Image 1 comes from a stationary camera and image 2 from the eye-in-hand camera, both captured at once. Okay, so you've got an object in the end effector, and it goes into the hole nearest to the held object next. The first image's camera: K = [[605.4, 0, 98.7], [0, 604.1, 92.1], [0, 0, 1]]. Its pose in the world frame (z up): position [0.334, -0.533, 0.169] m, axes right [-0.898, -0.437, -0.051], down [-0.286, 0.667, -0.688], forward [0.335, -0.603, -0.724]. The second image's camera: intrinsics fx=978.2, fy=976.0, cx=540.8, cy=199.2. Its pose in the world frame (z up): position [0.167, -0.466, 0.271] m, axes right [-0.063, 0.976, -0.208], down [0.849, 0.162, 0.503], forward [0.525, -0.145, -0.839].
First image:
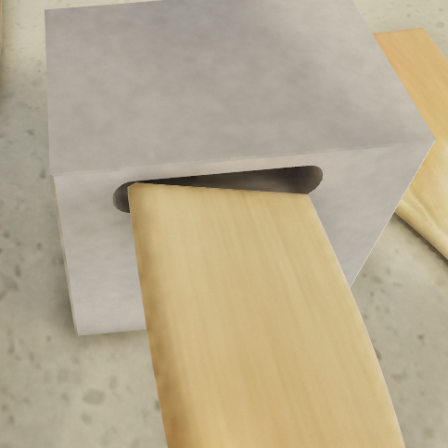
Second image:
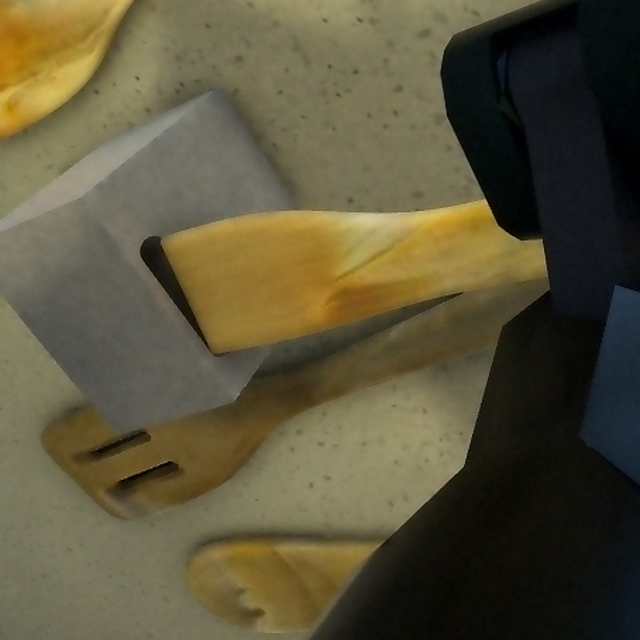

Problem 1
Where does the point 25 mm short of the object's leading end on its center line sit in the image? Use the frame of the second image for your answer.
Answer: (247, 280)
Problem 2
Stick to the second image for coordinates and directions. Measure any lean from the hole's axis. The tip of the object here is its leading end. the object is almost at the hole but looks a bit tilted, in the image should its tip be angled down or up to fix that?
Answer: its tip should be angled down.
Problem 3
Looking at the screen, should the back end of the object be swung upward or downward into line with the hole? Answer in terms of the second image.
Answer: upward
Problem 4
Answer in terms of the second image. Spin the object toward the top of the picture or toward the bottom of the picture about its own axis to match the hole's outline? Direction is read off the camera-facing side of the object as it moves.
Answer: down
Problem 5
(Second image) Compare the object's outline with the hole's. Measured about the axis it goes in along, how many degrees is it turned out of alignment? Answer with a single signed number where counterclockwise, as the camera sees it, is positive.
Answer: -13 degrees
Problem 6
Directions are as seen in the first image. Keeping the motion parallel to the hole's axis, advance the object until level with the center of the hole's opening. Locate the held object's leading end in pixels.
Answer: (218, 190)
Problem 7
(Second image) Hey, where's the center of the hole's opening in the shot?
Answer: (188, 297)
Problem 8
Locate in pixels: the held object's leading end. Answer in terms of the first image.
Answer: (219, 192)
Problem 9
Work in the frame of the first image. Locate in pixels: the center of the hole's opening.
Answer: (217, 189)
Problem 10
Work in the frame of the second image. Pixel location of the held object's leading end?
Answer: (189, 295)
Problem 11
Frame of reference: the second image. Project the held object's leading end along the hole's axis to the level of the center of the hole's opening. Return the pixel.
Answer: (188, 296)
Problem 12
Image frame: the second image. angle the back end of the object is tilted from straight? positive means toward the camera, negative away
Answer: +8°
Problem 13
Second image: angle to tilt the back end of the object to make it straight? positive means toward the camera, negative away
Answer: -8°
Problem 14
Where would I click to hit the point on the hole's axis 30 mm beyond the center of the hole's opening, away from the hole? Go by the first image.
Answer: (256, 339)
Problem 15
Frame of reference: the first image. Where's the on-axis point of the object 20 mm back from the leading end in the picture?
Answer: (246, 277)
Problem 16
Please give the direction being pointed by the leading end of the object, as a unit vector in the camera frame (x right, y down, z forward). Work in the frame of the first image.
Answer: [-0.08, -0.61, 0.79]
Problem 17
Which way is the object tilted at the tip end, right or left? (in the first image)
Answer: Left
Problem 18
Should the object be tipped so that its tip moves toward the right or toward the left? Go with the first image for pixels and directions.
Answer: Its tip should move toward the right.
